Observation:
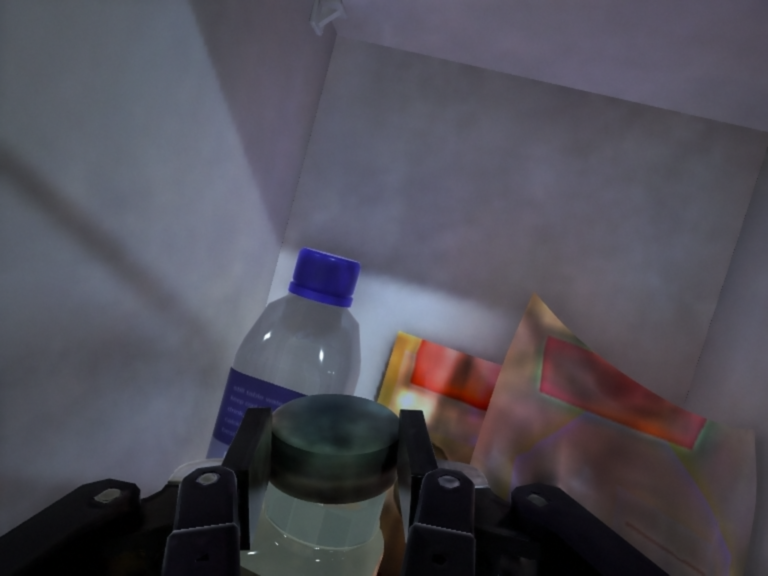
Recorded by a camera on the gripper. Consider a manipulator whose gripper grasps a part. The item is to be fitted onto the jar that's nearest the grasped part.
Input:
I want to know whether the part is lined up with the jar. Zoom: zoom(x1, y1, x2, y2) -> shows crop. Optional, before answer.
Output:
zoom(260, 310, 510, 560)
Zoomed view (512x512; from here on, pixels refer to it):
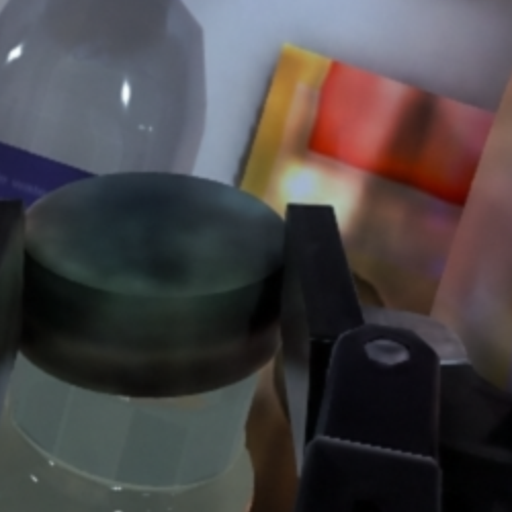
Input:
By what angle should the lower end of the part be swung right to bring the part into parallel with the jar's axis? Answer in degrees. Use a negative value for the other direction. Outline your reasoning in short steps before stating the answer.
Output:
Lower end at (148, 316)
10 mm back along its center line: (153, 258)
If it were straight, that would be at (164, 258)
The difference has a component of 10.6 px left
At about 6.24 px/mm, that's 10.6 / 6.24 = 1.7 mm
Its top leans asin(1.7 / 10) = 10° that way, so its lower end points right
=> -10
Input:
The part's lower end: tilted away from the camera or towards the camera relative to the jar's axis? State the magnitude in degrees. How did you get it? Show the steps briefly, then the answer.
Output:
Lower end at (148, 316)
10 mm back along its center line: (153, 258)
If it were straight, that would be at (164, 258)
The difference has a component of 2.3 px towards the camera
At about 2.34 px/mm, that's 2.3 / 2.34 = 1.0 mm
Its top leans asin(1.0 / 10) = 6° that way, so its lower end points away from the camera
=> Away, 6 deg
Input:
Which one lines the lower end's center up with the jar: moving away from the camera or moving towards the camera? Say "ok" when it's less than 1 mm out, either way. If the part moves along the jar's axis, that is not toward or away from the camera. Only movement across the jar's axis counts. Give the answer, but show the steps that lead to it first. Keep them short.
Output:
Lower end at (148, 316), jar at (143, 346)
Gap along the axis ≈ 6.2 mm
Pushed straight on, it lands at (138, 352)
Its miss has a component of 6.6 px towards the camera
Scale that way ≈ 2.85 px/mm
Offset = 6.6 / 2.85 = 2.3 mm
=> Away
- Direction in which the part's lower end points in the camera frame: [-0.10, 0.98, 0.16]
